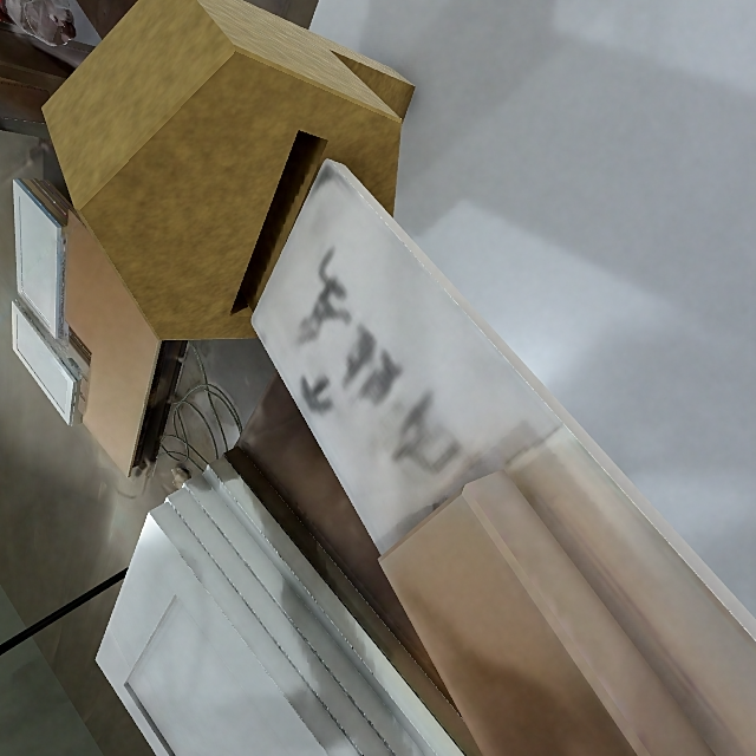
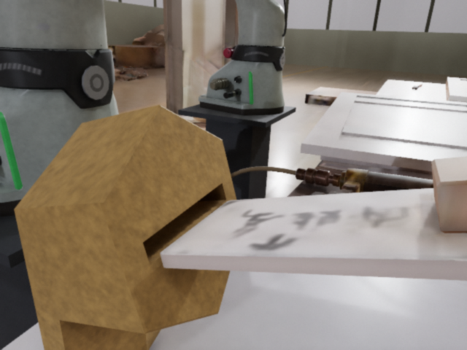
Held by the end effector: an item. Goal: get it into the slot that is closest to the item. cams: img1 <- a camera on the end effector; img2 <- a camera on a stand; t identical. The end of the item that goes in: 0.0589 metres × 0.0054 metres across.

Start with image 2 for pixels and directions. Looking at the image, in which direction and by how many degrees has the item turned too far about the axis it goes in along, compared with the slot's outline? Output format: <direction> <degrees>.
clockwise 3
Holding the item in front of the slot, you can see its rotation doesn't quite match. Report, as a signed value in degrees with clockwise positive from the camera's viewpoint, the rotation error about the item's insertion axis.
+3 degrees
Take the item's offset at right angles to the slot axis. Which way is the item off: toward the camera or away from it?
Away from the camera, 1.3 mm.
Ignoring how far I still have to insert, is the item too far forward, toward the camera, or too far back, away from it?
It's too far back.
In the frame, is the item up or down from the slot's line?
It's down from the line in the frame.
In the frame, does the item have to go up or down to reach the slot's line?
It has to go up in the frame.
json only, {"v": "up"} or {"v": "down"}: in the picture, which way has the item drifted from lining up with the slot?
{"v": "down"}
